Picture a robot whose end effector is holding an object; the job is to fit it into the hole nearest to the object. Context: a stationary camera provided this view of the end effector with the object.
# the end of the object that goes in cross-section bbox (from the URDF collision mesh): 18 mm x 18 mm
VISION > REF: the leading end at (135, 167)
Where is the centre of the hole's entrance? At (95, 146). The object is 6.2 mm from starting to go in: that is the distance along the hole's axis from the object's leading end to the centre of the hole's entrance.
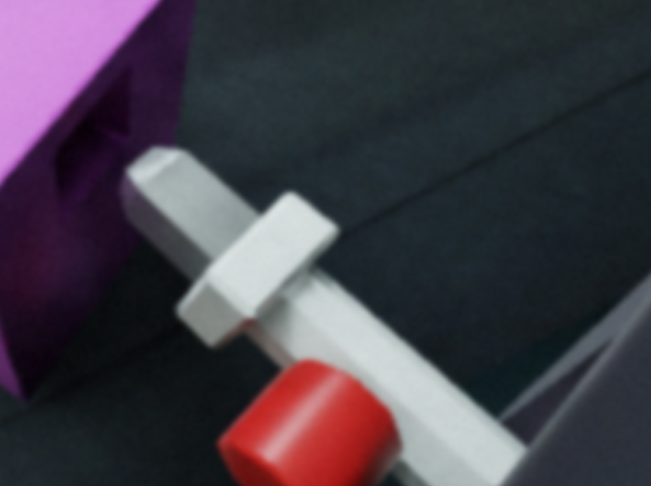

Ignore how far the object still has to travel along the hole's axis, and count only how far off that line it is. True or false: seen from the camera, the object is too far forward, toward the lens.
False

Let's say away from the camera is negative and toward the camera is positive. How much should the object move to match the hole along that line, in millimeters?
+2.7 mm

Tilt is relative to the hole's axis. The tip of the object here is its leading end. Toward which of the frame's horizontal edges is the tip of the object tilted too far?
Toward the top edge

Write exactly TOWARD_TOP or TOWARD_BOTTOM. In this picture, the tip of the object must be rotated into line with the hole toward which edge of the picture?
TOWARD_BOTTOM

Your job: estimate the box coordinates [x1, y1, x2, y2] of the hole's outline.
[53, 58, 132, 227]

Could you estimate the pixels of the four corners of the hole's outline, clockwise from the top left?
(132, 58), (127, 141), (60, 227), (53, 153)

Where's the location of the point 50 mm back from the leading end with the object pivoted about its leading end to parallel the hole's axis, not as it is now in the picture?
(512, 358)

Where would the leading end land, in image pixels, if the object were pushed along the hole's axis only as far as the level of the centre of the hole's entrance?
(100, 149)
